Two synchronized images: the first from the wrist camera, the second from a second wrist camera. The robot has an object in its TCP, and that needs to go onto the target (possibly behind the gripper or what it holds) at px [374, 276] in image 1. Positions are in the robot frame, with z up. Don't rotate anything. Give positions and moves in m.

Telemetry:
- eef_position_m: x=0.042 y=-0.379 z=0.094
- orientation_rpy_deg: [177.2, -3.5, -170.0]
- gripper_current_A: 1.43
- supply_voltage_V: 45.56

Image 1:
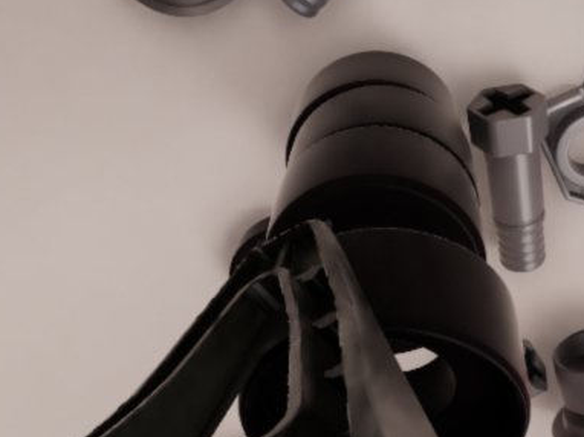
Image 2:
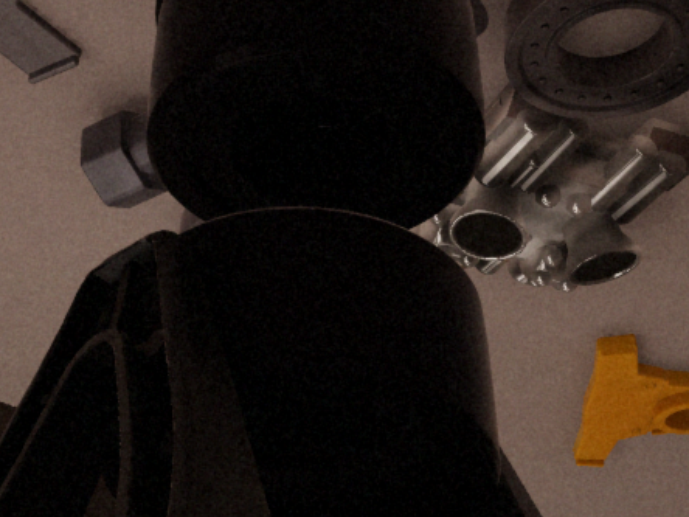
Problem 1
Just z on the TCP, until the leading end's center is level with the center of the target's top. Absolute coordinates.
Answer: x=0.042 y=-0.379 z=0.074
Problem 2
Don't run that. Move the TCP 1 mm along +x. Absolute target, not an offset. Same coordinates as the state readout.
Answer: x=0.043 y=-0.379 z=0.094
